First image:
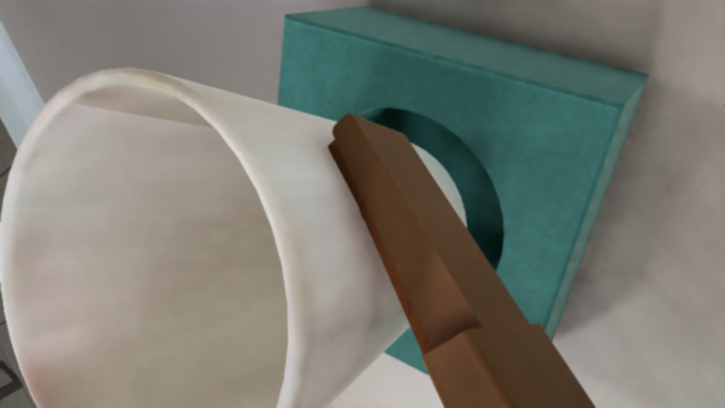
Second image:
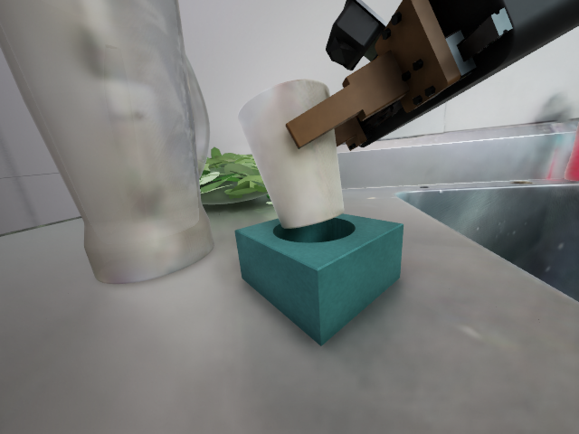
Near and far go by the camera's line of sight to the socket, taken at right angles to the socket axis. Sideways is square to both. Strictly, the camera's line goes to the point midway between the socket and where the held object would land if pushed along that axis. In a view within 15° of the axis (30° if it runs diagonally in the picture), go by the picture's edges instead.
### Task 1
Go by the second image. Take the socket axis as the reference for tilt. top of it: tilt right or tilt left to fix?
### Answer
right

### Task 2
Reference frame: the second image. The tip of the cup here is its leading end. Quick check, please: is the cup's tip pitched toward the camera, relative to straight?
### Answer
Yes

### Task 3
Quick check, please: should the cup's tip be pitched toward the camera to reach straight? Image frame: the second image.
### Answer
No

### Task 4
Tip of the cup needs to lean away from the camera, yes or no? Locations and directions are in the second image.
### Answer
Yes
